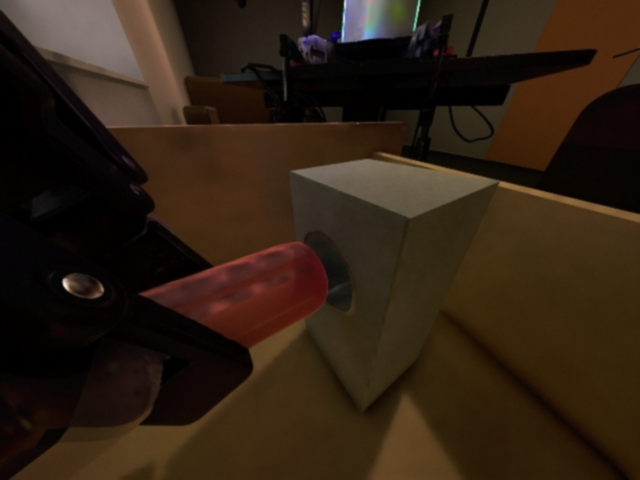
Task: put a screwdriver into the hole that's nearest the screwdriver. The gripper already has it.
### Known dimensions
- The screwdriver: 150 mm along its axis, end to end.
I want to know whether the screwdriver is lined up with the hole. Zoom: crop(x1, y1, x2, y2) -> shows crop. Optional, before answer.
crop(190, 160, 390, 360)
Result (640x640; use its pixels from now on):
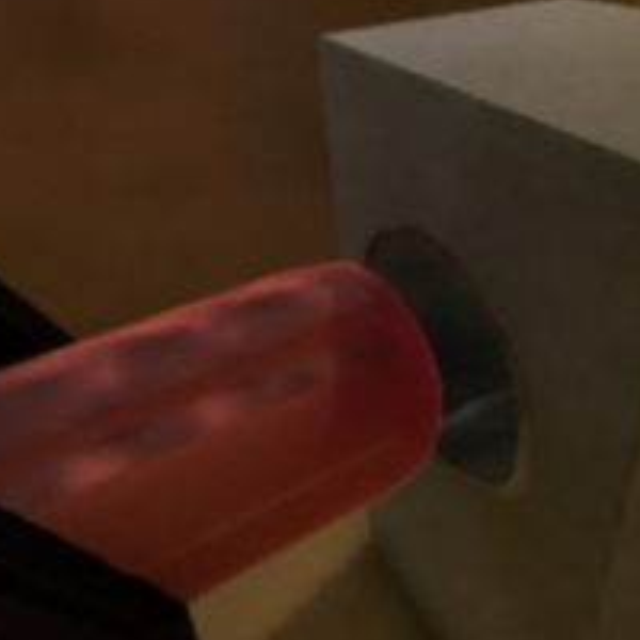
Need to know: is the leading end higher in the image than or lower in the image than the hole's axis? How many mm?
3.4 mm higher
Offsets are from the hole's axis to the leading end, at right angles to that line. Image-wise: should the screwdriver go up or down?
Down
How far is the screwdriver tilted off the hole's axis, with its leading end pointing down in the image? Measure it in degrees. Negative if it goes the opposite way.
0
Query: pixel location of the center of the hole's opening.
[434, 363]
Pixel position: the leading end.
[407, 346]
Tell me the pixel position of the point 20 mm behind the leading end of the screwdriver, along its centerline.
[258, 413]
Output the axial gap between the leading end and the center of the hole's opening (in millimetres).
3.4
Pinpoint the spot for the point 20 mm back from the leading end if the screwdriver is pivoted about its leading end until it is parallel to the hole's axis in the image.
[258, 413]
